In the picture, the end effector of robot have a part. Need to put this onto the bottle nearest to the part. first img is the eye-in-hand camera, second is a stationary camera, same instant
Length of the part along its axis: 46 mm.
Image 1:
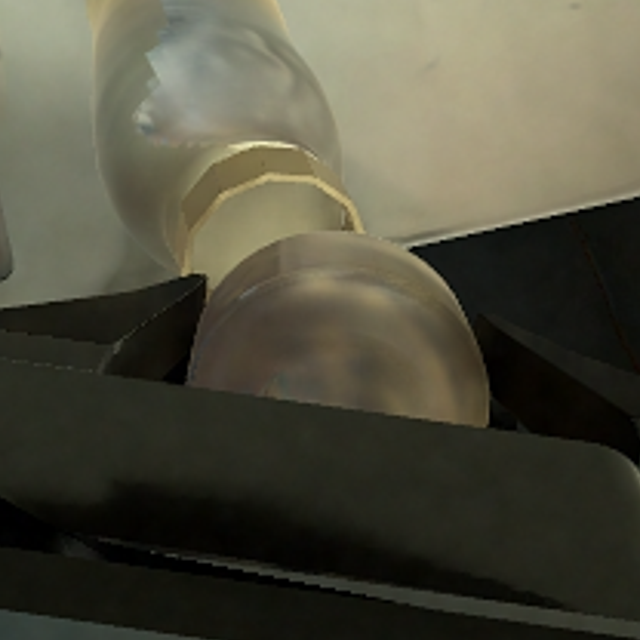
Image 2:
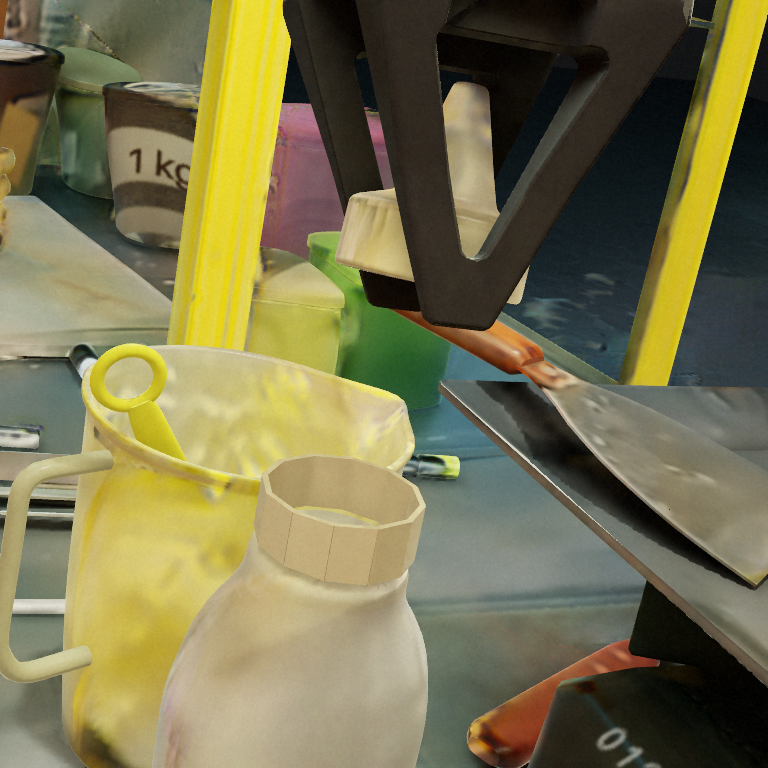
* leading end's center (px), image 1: [332, 354]
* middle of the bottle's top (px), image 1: [276, 260]
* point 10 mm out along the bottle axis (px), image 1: [286, 285]
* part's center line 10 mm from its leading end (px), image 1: [331, 386]
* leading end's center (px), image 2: [426, 287]
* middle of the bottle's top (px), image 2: [344, 489]
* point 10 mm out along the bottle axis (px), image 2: [351, 451]
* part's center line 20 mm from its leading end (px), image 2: [444, 199]
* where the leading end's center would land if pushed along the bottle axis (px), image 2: [387, 488]
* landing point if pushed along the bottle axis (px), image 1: [273, 210]

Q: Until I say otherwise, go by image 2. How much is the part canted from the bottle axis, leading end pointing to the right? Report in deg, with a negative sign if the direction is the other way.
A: 0

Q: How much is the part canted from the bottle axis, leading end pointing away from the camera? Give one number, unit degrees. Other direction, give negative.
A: -17

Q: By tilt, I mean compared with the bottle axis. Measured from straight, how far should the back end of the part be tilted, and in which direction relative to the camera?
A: 17°, toward the camera

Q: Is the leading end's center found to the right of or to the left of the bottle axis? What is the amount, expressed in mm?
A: 9.9 mm right

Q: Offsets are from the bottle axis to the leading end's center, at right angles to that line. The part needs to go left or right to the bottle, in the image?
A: Left

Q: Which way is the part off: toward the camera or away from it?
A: Away from the camera, 5.3 mm.

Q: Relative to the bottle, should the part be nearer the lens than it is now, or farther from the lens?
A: Nearer
